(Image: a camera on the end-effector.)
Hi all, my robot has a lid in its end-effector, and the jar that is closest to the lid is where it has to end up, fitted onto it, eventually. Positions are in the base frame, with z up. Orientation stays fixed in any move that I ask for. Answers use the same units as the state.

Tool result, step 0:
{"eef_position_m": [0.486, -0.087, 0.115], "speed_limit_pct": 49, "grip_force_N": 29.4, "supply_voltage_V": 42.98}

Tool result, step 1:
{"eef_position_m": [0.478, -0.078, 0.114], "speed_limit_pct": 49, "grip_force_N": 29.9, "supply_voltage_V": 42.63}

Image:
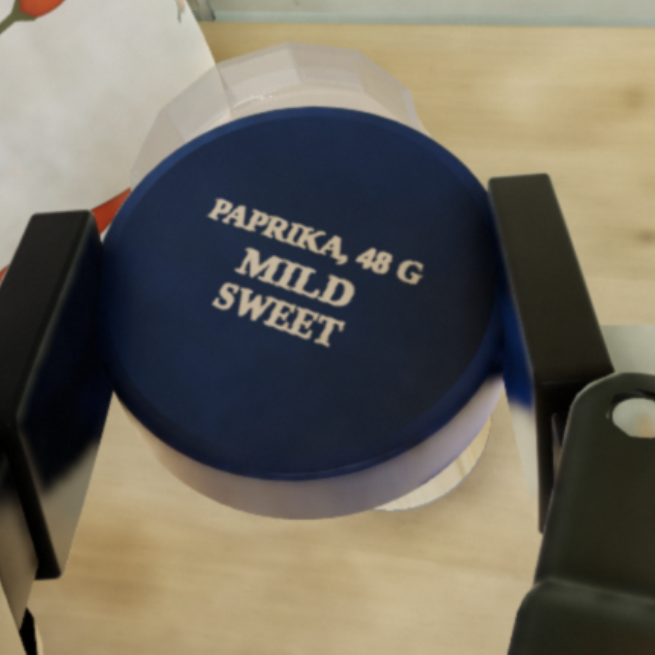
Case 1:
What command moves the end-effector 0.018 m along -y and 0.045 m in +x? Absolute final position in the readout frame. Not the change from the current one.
[0.523, -0.096, 0.114]
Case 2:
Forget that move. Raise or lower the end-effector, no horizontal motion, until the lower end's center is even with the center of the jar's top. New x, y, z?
[0.478, -0.078, 0.109]
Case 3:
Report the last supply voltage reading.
42.63 V
